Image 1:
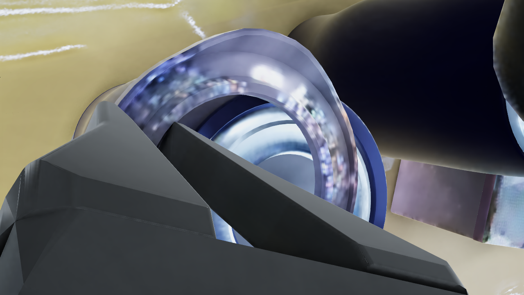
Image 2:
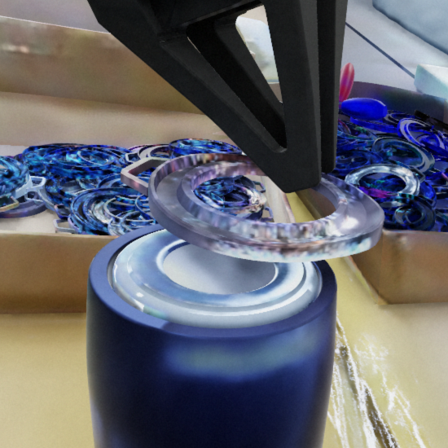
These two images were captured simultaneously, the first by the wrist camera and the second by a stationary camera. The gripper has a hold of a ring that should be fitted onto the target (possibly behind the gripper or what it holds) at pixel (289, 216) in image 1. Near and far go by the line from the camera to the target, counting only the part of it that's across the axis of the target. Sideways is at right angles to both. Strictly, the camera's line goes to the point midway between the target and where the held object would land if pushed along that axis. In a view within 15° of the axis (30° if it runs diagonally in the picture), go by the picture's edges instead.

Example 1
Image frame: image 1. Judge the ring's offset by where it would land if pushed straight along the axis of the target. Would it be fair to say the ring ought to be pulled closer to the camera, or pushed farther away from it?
pushed
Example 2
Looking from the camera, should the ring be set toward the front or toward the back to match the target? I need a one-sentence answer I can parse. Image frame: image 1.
It should be set toward the back.
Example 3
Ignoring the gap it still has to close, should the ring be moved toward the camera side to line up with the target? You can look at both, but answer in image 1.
No
